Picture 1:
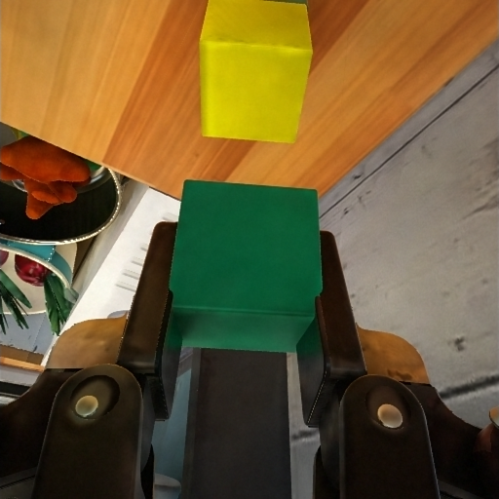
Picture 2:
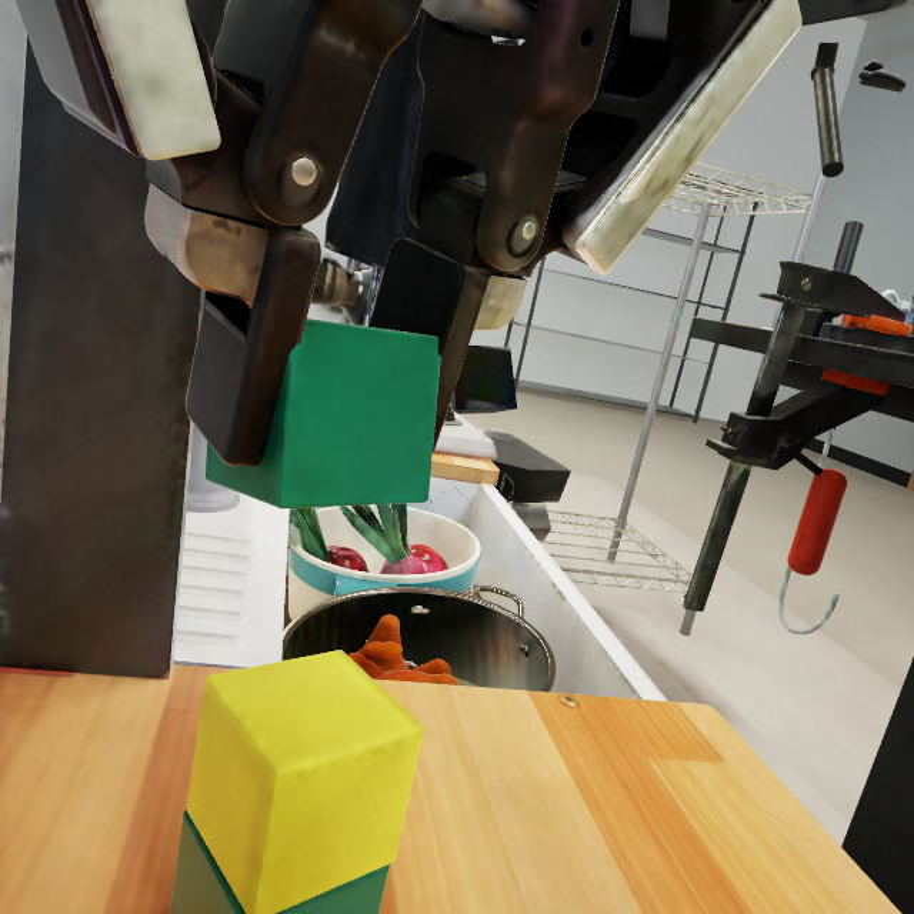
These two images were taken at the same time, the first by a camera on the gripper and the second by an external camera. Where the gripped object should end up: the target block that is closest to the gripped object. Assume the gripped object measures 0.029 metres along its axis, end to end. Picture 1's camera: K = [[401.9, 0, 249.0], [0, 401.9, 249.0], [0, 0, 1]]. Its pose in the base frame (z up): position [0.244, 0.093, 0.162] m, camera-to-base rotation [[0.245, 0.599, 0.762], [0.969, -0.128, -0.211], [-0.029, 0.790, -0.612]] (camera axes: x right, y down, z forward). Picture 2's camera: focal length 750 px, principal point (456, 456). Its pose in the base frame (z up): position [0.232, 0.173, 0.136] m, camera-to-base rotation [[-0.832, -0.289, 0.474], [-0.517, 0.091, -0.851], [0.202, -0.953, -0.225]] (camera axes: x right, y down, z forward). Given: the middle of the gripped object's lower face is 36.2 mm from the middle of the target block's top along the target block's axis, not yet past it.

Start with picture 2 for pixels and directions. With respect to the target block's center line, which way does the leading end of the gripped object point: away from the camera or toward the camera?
Toward
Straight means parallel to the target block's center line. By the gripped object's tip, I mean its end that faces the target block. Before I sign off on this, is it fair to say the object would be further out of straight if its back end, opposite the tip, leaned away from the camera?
Yes
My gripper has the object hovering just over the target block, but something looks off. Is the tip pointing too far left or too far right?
Too far right.
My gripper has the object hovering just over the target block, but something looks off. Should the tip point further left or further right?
Further left.
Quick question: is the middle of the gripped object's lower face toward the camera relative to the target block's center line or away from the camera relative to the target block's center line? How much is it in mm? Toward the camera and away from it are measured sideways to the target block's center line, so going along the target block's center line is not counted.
Away, 8.5 mm
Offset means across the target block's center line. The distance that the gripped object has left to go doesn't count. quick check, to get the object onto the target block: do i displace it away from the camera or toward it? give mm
toward the camera, 8.5 mm
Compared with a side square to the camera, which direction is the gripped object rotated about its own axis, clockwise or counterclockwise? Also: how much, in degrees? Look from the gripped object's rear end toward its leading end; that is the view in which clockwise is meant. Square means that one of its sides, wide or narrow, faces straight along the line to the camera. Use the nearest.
Counterclockwise, 31 degrees
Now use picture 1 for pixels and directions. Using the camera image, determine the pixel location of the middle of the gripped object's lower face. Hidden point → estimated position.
(247, 218)
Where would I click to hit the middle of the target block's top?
(252, 98)
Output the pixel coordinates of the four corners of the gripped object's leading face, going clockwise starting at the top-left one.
(183, 177), (318, 187), (295, 249), (191, 242)
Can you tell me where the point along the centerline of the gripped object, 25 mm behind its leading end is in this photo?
(242, 315)
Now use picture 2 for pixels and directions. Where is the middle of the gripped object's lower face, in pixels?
(315, 491)
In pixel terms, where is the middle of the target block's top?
(314, 700)
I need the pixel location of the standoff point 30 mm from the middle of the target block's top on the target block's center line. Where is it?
(342, 546)
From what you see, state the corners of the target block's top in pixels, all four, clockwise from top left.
(203, 674), (342, 647), (427, 727), (277, 772)
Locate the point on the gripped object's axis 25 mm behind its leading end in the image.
(325, 351)
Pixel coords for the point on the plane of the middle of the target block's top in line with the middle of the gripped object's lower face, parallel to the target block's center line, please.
(285, 671)
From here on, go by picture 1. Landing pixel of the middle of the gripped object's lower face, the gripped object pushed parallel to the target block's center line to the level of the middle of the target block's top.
(251, 129)
